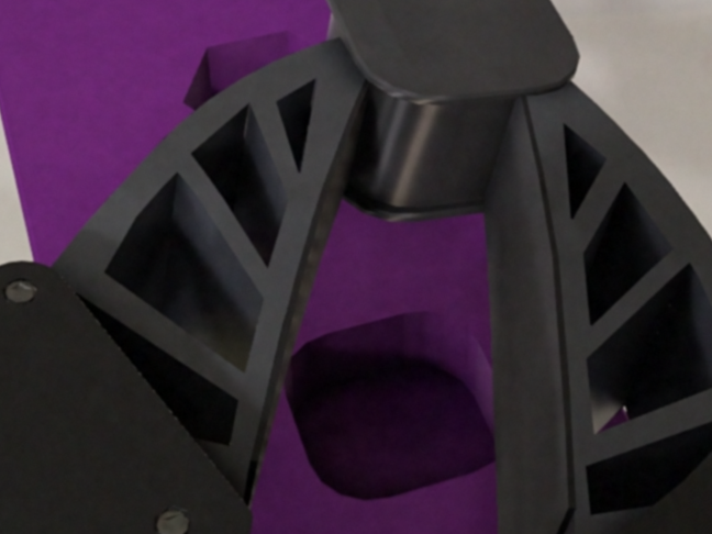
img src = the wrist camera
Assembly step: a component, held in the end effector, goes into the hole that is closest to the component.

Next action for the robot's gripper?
Swing the component's back end 10 deg left, pivoting on its leading end. Shift the component 2.2 mm left and 12.5 mm closer to the camera. Then guide it straight in.
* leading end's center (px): [418, 144]
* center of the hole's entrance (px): [397, 400]
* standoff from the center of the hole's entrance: 35.6 mm
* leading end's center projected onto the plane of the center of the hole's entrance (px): [414, 326]
